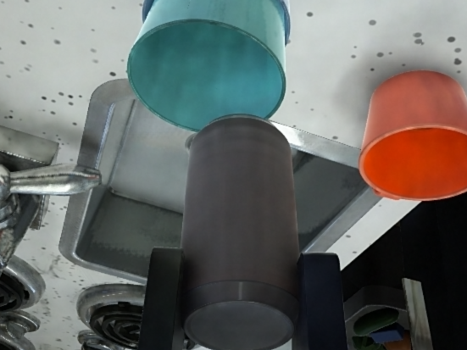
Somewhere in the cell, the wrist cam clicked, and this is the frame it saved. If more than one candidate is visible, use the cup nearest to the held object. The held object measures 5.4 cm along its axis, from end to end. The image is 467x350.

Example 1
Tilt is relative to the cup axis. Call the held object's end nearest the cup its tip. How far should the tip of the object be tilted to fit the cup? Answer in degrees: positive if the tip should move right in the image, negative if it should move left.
+5°
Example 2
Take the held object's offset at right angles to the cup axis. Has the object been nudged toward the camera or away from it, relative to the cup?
Away from it
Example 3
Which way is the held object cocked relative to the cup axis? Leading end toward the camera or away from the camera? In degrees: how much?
6° away
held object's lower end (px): [240, 144]
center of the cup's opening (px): [205, 81]
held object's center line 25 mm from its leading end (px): [239, 217]
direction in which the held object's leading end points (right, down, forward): [0.04, -0.69, 0.73]
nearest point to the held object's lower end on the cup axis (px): [194, 133]
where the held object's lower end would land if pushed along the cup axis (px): [247, 92]
